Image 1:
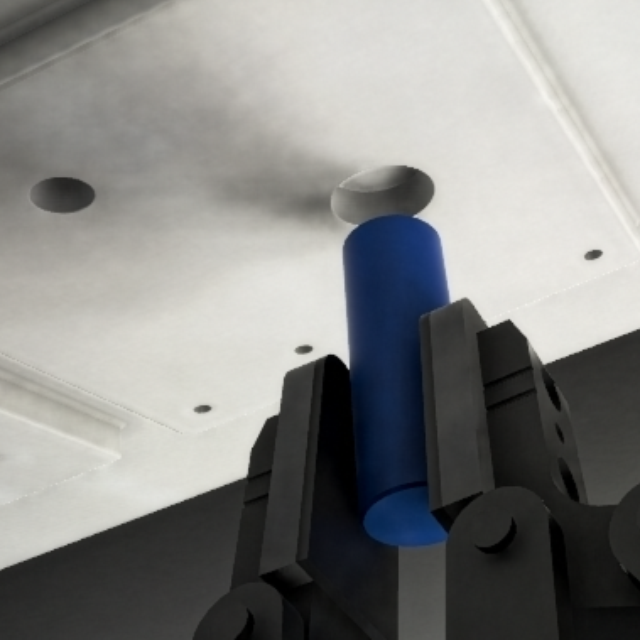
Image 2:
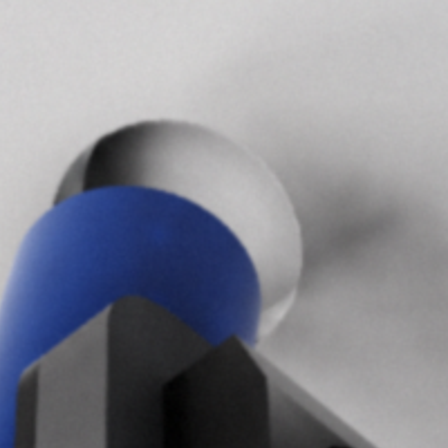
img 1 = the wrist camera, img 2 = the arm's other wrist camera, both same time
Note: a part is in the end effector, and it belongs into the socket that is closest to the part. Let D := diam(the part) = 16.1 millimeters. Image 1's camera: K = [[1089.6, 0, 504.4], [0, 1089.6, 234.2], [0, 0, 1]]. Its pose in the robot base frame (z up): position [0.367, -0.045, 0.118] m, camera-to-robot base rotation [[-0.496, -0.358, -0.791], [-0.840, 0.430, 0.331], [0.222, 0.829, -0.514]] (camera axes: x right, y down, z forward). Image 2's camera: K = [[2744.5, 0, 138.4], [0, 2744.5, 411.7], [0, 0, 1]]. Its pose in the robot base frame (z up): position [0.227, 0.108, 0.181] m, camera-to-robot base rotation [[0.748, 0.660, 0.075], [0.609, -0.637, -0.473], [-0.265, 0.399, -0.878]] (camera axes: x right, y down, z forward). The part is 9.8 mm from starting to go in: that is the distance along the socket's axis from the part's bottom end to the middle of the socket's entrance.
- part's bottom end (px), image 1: [392, 248]
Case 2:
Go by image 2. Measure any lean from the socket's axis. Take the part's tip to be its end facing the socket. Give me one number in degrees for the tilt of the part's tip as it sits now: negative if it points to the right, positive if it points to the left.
+8°
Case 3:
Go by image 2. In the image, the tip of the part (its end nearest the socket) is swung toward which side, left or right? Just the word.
left
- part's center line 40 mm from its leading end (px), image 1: [414, 457]
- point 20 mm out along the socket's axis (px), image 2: [90, 359]
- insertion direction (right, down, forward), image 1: [-0.22, -0.83, 0.51]
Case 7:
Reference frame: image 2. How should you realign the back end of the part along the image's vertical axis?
Tilt it up
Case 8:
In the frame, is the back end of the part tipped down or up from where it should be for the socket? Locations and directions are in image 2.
down
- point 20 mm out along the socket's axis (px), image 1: [404, 300]
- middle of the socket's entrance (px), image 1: [383, 197]
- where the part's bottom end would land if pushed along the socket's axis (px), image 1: [382, 199]
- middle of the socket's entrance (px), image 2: [174, 244]
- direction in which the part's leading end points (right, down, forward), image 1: [-0.15, -0.71, 0.69]
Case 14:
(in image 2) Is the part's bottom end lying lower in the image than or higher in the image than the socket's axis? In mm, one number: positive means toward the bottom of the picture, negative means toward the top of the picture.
-0.4
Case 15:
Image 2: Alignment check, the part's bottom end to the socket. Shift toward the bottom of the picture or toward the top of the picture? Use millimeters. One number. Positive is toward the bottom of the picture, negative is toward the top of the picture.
0.4
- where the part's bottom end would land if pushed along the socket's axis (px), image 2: [175, 238]
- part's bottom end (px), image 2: [136, 292]
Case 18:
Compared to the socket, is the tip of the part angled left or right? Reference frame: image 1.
Right.
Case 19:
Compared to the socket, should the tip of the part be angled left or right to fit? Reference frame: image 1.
Left.
